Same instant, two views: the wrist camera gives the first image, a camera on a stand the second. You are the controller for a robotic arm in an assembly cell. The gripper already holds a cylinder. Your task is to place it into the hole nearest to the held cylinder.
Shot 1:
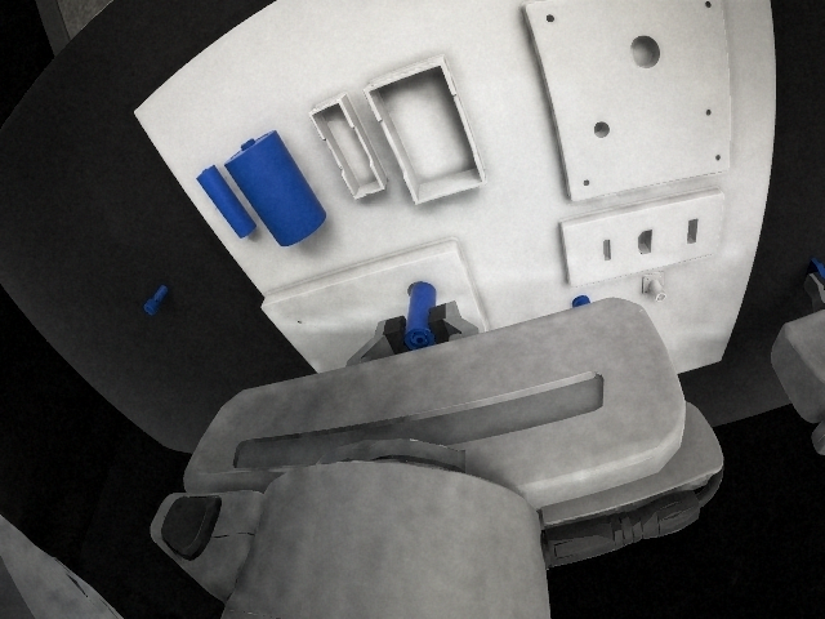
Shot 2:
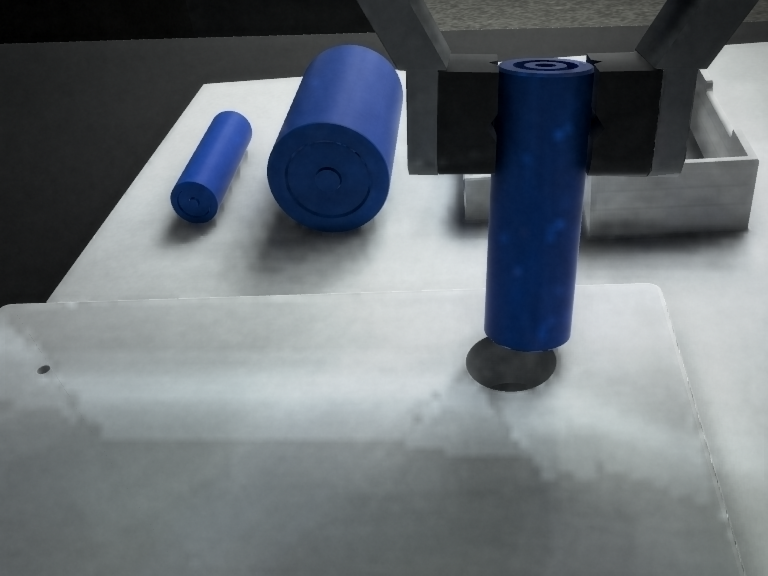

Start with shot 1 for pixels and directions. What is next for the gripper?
Tilt the cylinder's rear end 12.5° away from the camera, pivoting on its leading end. Move the cylinder 2.0 mm left and 3.4 mm away from the camera. Then guide it straight in.
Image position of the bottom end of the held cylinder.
(423, 293)
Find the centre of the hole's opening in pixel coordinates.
(420, 291)
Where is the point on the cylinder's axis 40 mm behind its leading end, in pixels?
(420, 329)
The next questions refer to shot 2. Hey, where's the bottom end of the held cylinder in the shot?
(526, 332)
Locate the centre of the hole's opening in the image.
(510, 360)
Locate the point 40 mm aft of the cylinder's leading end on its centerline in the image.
(541, 121)
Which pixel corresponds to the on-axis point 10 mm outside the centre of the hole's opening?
(509, 319)
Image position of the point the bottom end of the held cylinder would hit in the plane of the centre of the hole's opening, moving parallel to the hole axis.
(527, 352)
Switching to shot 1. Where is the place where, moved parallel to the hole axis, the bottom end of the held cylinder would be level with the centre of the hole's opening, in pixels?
(424, 288)
